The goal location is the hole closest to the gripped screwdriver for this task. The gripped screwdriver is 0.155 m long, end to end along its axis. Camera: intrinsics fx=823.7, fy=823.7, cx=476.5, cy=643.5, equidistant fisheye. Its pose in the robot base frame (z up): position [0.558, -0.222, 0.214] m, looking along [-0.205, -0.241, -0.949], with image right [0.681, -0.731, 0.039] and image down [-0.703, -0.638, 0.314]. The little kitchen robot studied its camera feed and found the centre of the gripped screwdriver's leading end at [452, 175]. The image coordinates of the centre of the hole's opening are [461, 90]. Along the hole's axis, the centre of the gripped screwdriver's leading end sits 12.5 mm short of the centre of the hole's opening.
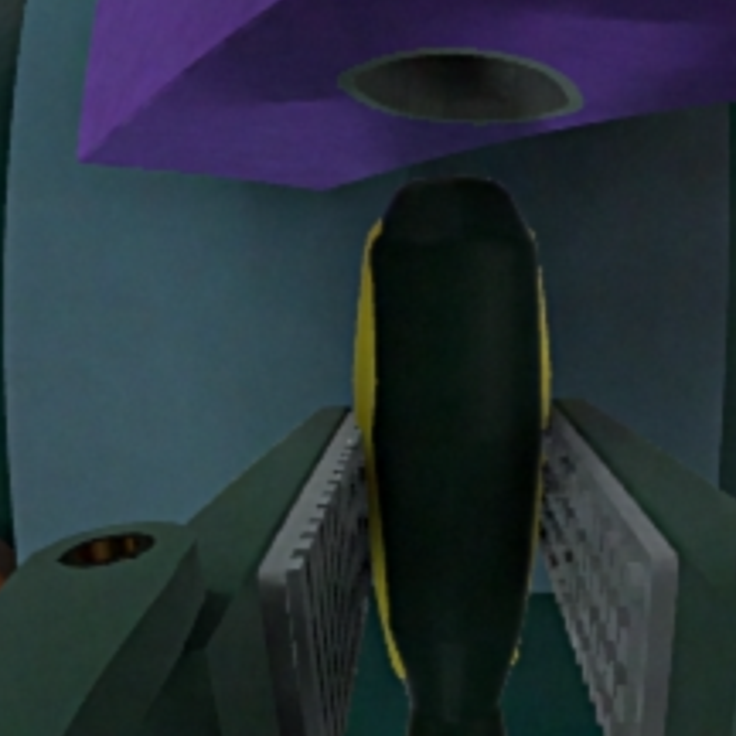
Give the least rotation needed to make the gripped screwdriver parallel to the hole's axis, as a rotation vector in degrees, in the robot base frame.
[-3, 4, -3]

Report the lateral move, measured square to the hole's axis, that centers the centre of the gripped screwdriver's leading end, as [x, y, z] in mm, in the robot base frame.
[0.3, -0.4, 0.6]

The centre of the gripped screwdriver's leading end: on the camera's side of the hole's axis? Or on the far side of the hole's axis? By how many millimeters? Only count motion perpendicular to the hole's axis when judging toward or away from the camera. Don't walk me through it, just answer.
1 mm to the far side

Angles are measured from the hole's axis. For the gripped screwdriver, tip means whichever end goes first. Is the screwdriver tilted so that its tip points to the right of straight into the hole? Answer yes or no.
no

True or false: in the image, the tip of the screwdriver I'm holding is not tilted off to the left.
False

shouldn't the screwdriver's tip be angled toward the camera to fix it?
no

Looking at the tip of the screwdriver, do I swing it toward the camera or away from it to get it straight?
Away

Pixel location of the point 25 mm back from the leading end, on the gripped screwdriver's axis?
[452, 356]

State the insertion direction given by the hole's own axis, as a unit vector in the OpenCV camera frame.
[0.06, -0.95, -0.31]

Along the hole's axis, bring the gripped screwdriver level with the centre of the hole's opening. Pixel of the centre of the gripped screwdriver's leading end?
[458, 91]
